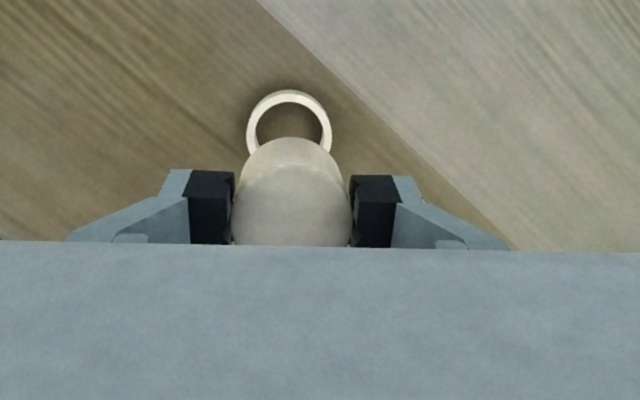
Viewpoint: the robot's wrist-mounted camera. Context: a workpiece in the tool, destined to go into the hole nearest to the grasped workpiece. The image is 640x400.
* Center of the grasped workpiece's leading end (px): (291, 186)
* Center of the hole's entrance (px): (289, 137)
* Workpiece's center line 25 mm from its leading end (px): (291, 218)
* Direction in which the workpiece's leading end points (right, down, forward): [-0.06, -0.33, 0.94]
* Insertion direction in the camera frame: [-0.05, -0.33, 0.94]
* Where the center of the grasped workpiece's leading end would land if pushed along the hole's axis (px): (291, 121)
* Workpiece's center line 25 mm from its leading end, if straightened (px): (290, 218)

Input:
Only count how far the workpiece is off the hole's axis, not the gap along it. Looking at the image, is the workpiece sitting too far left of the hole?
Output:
No

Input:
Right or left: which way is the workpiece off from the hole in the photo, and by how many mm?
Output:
Right, 1.4 mm

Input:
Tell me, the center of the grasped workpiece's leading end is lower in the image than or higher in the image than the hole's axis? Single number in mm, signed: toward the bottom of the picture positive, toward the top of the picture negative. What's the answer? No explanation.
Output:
-7.6

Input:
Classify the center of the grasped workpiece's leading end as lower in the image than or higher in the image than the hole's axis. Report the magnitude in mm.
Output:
Higher, 7.6 mm

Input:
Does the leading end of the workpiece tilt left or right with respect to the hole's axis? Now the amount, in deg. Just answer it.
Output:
Left, 1 deg

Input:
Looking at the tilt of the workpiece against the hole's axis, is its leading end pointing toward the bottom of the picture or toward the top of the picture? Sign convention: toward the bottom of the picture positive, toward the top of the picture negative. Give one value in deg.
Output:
0
